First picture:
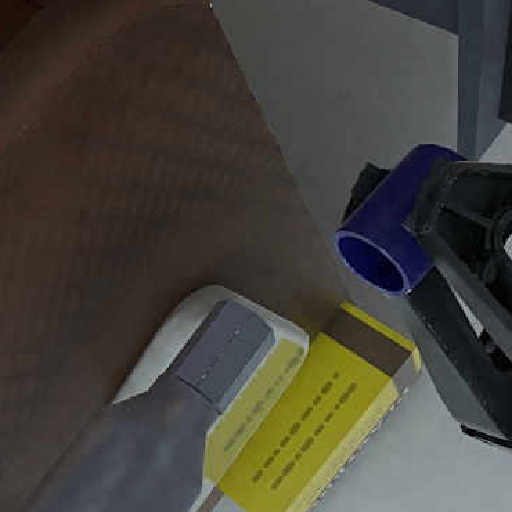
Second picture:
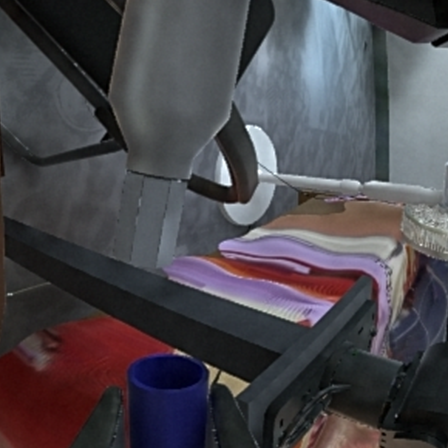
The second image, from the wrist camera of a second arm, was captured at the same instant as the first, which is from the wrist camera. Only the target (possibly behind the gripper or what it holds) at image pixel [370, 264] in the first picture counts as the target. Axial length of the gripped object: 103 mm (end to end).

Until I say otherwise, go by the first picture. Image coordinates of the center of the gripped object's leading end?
(246, 321)
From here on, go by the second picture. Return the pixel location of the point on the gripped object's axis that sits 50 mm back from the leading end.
(182, 28)
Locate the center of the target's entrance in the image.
(168, 372)
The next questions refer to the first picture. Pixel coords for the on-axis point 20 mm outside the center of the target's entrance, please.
(299, 340)
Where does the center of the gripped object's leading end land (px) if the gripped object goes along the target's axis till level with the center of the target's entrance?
(327, 233)
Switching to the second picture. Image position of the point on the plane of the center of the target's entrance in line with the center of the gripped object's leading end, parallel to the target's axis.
(142, 354)
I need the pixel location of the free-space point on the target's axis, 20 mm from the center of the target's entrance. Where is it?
(169, 284)
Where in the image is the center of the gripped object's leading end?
(142, 257)
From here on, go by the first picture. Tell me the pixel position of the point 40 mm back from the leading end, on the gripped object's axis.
(124, 485)
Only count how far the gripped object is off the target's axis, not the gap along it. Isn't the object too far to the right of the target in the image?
No
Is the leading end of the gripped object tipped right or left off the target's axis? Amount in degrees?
left, 6°
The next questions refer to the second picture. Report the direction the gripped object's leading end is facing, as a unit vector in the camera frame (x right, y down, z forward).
[-0.18, 0.97, 0.16]
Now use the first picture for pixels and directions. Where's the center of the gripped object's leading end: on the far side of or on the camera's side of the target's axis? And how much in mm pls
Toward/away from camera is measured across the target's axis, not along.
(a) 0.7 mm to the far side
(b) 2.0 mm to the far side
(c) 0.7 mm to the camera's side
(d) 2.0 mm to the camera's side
b
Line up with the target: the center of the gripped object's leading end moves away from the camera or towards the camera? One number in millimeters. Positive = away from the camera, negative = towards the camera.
-2.0
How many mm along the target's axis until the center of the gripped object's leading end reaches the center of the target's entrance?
23.5 mm
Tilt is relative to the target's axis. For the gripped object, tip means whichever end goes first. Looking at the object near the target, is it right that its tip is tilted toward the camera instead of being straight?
No
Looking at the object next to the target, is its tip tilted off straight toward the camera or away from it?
Its tip is tilted off away from the camera.
